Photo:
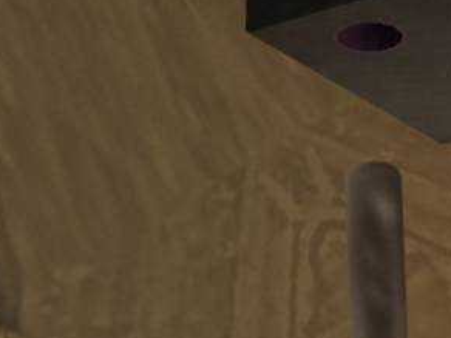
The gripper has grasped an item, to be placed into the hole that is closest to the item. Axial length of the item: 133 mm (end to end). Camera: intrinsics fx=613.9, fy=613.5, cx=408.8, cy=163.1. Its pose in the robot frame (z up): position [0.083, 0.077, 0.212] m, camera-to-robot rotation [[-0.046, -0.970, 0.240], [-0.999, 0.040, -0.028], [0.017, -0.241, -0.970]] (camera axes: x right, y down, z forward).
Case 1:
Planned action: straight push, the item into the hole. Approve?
No. Swing the item's back end 12° toward the camera, pivoting on its leading end. Move the item 2.4 mm toward the camera. Then push it straight in.

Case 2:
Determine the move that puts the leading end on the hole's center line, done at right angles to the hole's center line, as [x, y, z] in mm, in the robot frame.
[0.0, -0.6, 2.4]

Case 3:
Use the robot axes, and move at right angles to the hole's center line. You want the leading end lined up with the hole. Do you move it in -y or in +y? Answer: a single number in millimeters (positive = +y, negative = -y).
-0.6

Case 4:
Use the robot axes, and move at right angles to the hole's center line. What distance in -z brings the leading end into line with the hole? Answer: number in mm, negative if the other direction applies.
-2.4
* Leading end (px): (371, 160)
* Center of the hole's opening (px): (370, 37)
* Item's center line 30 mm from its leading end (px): (379, 303)
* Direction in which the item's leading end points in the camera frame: [-0.05, -1.00, 0.03]
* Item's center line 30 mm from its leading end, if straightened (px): (376, 306)
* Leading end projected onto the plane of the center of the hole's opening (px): (368, 42)
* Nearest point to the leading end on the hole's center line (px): (374, 157)
